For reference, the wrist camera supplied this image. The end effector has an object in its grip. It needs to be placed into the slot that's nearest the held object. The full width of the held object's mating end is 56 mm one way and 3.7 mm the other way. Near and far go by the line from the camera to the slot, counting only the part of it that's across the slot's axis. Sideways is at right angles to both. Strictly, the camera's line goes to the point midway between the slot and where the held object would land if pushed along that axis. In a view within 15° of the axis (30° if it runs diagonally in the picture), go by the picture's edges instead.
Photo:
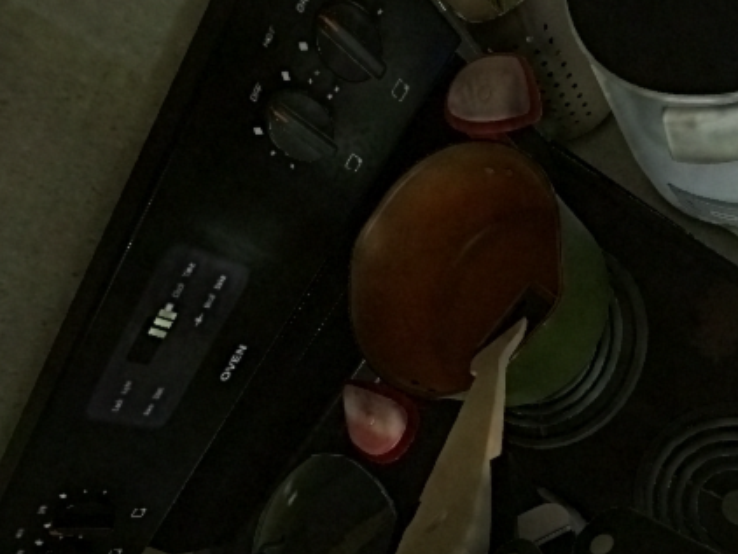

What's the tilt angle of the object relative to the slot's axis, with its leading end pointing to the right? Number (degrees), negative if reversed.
-1
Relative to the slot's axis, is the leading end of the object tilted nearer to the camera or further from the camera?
Further
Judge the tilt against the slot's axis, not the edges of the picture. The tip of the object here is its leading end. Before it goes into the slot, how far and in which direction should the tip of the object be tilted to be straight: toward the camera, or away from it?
10° toward the camera
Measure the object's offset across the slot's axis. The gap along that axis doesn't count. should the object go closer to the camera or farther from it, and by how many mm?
closer to the camera, 5 mm
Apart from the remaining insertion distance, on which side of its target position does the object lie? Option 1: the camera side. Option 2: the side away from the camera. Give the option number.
2
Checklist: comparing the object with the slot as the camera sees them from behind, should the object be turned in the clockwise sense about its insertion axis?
No
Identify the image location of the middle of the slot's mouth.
(505, 324)
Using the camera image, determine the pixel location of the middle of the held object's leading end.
(500, 336)
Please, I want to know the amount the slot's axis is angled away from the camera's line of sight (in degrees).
19
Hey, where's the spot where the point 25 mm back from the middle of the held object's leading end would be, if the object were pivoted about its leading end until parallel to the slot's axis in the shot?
(496, 346)
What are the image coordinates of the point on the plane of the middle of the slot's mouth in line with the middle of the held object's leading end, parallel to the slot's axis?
(503, 329)
